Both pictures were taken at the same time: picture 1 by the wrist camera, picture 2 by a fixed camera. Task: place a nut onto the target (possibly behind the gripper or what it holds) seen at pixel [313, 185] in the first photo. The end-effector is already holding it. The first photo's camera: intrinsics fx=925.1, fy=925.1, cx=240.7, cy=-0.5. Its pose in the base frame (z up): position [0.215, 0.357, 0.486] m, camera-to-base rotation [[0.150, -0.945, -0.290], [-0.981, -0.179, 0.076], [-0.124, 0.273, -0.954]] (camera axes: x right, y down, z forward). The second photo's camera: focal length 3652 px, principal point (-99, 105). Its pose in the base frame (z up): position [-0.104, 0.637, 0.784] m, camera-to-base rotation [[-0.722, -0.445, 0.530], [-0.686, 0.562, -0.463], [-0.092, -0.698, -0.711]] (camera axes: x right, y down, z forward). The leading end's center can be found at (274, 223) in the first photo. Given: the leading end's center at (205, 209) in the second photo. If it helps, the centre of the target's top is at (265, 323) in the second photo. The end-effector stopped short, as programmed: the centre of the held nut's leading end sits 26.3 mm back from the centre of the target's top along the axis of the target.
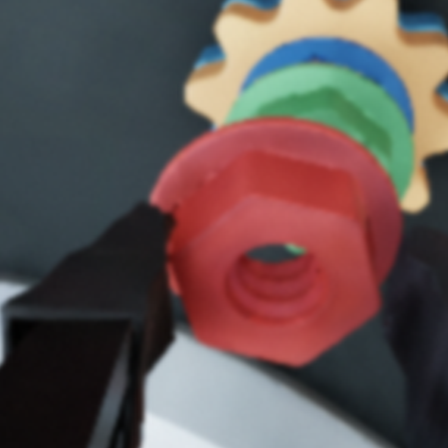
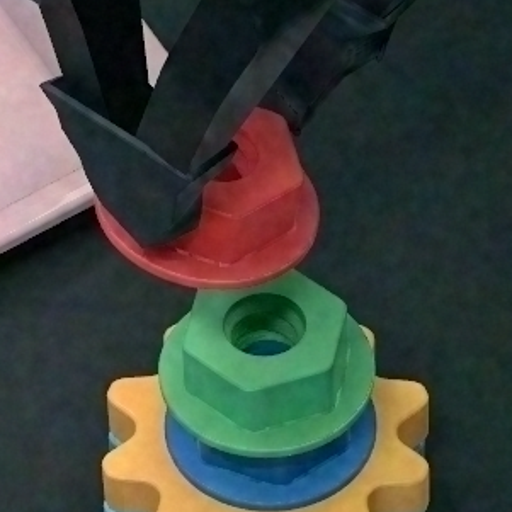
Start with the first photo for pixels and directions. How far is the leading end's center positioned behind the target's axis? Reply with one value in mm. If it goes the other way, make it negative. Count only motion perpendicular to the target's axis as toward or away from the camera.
-7.0

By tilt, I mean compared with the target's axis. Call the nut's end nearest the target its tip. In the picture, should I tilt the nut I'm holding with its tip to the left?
No

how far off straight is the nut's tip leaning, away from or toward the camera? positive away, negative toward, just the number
-7°

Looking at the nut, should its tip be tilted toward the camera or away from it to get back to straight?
away

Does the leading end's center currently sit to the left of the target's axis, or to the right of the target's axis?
Left

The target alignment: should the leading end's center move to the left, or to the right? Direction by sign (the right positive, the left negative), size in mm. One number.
+5.0

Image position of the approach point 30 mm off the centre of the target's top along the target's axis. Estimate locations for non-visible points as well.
(302, 289)

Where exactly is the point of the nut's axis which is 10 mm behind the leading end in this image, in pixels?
(276, 272)

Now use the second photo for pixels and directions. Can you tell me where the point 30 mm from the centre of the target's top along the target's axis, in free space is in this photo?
(261, 193)

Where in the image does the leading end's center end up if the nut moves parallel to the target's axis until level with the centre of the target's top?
(210, 322)

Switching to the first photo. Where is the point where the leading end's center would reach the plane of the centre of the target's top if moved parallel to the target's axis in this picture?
(288, 142)
